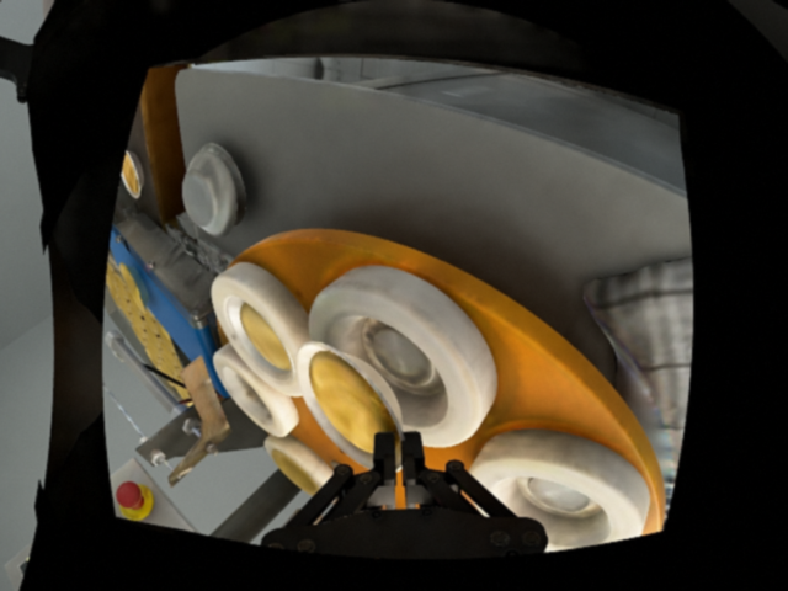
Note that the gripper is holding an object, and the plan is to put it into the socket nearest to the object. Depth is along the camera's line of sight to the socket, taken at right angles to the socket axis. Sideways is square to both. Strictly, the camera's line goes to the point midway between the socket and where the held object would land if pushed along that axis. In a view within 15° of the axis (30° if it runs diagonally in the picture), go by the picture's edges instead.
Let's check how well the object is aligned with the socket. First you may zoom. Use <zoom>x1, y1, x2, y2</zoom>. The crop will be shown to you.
<zoom>280, 260, 520, 500</zoom>
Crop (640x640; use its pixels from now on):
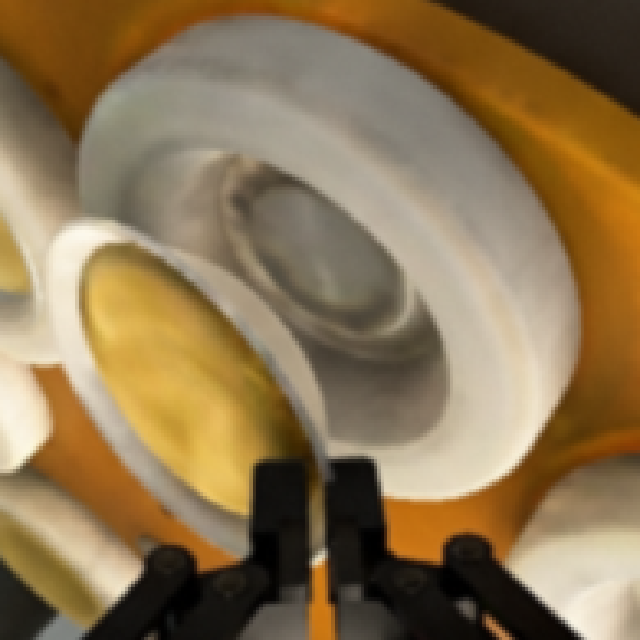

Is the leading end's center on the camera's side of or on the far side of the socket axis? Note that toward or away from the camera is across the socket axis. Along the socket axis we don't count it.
Far side

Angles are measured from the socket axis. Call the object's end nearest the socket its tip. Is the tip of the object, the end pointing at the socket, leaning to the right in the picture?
Yes
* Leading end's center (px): (230, 363)
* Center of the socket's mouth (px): (282, 311)
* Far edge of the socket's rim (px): (222, 374)
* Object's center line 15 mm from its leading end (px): (171, 408)
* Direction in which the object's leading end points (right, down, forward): [0.66, -0.39, 0.64]
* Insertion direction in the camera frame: [0.57, -0.50, 0.65]
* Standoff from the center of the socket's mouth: 12.0 mm
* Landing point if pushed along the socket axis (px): (268, 323)
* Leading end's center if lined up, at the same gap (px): (243, 352)
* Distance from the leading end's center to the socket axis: 6.6 mm
